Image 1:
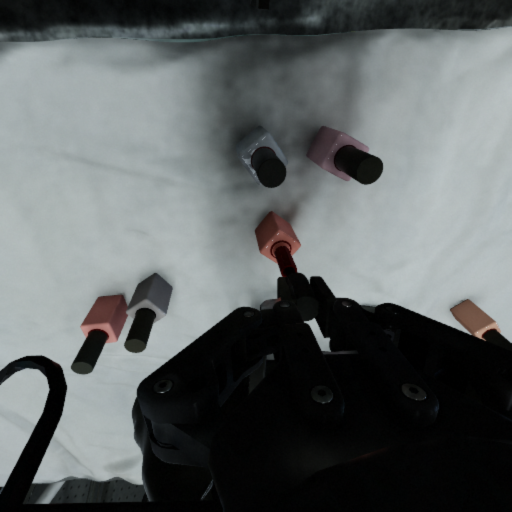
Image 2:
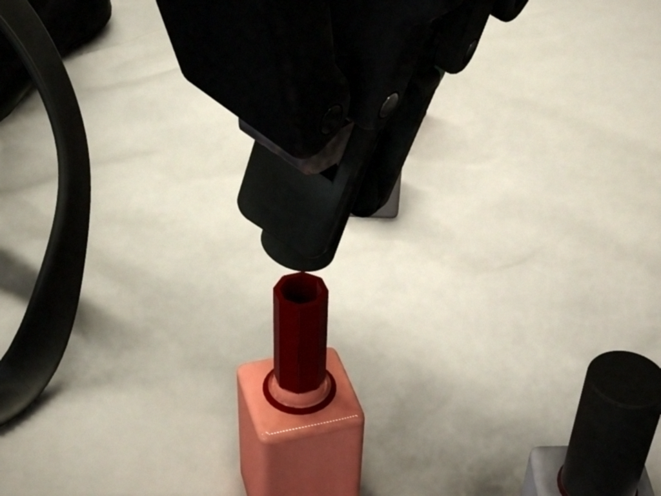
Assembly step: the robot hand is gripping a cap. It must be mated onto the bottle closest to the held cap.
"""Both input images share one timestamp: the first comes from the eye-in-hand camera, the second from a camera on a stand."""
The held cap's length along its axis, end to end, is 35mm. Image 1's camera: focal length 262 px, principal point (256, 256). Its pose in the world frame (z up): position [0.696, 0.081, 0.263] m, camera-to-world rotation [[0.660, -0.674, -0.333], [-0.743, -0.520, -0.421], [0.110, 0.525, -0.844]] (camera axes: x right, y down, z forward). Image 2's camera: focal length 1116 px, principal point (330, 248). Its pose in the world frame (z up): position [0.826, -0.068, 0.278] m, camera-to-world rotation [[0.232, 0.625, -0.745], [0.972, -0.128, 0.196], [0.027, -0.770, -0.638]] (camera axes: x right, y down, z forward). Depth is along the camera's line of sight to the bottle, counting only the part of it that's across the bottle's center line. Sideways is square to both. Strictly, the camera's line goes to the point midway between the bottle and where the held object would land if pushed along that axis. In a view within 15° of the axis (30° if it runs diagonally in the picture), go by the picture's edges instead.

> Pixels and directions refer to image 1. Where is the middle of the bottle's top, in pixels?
(289, 271)
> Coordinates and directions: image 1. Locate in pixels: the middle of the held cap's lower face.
(295, 283)
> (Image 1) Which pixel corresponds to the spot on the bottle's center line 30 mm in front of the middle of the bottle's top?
(299, 298)
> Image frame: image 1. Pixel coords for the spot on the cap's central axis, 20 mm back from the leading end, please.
(300, 297)
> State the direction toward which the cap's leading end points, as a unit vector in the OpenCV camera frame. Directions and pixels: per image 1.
[-0.02, -0.33, 0.95]
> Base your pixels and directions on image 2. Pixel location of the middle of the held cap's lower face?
(297, 245)
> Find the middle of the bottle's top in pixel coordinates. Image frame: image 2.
(300, 289)
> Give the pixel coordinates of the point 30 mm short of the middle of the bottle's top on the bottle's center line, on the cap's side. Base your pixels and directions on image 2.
(302, 184)
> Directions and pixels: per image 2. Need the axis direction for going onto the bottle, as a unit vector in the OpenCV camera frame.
[-0.03, 0.77, 0.64]
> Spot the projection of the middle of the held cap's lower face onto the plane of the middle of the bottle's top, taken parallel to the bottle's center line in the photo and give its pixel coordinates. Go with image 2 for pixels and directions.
(297, 293)
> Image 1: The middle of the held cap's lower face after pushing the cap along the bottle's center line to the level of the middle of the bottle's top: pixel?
(291, 271)
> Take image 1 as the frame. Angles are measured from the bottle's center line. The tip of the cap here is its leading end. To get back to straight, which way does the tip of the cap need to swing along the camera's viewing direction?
Toward the camera
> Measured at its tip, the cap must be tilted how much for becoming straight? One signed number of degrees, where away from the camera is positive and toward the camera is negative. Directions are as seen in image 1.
-14°
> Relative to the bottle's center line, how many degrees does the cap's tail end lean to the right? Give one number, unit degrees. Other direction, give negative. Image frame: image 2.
14
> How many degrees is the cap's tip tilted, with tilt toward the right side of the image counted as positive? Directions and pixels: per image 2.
-14°
